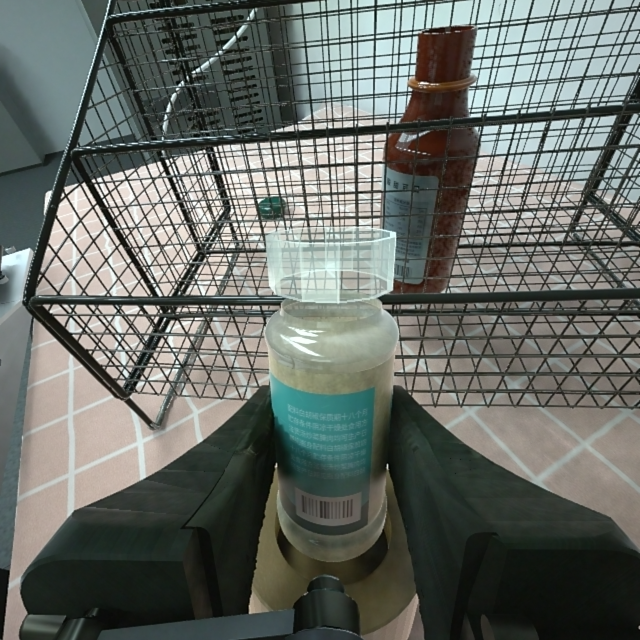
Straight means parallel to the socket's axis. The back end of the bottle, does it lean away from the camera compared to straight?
Yes
